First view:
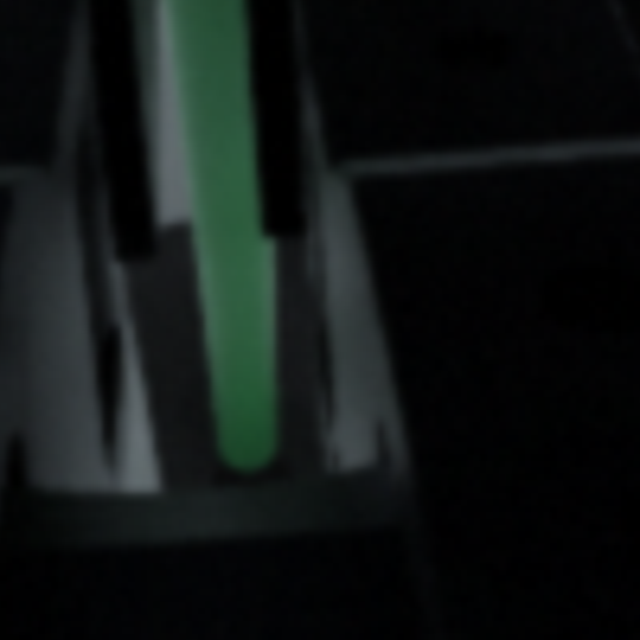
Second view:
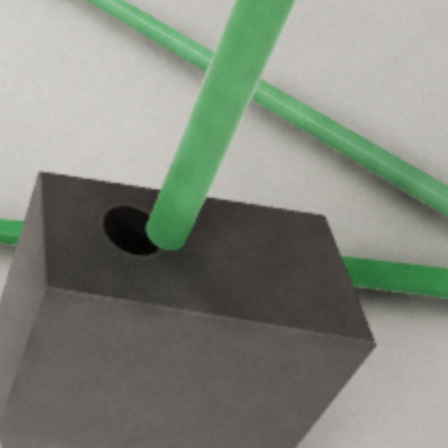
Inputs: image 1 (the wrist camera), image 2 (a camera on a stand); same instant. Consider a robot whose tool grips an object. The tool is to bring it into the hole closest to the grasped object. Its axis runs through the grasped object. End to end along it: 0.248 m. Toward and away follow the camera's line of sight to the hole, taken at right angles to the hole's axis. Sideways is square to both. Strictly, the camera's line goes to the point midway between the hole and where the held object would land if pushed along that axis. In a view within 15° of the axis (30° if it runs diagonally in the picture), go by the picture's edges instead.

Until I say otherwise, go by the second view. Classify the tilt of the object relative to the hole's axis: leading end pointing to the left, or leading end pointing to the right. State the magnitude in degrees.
right, 1 degree
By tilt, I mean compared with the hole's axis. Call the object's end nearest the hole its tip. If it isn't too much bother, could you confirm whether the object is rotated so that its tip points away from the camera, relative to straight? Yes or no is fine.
Yes
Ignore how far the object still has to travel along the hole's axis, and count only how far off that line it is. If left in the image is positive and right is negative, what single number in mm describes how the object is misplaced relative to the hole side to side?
-5.7 mm
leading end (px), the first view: x=247, y=442
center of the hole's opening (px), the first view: x=253, y=489
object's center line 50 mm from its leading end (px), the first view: x=237, y=331
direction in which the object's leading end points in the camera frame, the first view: [0.06, 0.40, 0.91]
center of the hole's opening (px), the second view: x=132, y=230
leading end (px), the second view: x=166, y=232
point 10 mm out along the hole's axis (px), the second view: x=146, y=197
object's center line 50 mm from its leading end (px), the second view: x=236, y=64
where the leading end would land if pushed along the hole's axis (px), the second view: x=163, y=237
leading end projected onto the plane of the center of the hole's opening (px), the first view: x=249, y=445
